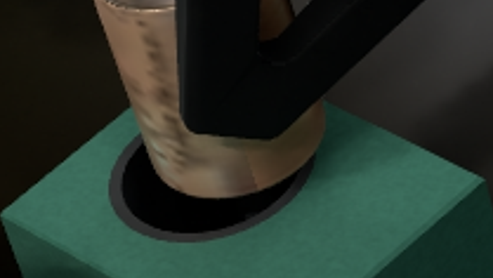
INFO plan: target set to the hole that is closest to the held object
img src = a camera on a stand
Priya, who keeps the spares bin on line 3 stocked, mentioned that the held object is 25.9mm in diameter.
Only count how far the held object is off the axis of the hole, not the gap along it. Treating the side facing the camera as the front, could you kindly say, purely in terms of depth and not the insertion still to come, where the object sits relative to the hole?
Behind it
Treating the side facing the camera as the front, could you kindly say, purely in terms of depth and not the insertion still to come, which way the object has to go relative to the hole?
Toward the front
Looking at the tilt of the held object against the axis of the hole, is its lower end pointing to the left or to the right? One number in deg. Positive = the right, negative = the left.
1
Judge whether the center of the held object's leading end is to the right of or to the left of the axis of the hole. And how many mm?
right, 5.1 mm
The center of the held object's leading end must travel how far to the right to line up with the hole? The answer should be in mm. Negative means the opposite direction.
-5.1
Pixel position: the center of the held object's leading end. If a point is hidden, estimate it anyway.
(239,139)
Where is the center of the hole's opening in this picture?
(211,168)
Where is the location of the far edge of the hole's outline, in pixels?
(194,112)
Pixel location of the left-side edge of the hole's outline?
(122,197)
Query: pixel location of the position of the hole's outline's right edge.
(300,140)
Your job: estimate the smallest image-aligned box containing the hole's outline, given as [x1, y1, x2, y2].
[121, 106, 302, 232]
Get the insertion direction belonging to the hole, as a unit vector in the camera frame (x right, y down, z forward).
[0.24, 0.72, 0.65]
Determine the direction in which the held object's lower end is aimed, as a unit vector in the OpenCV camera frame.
[0.25, 0.72, 0.64]
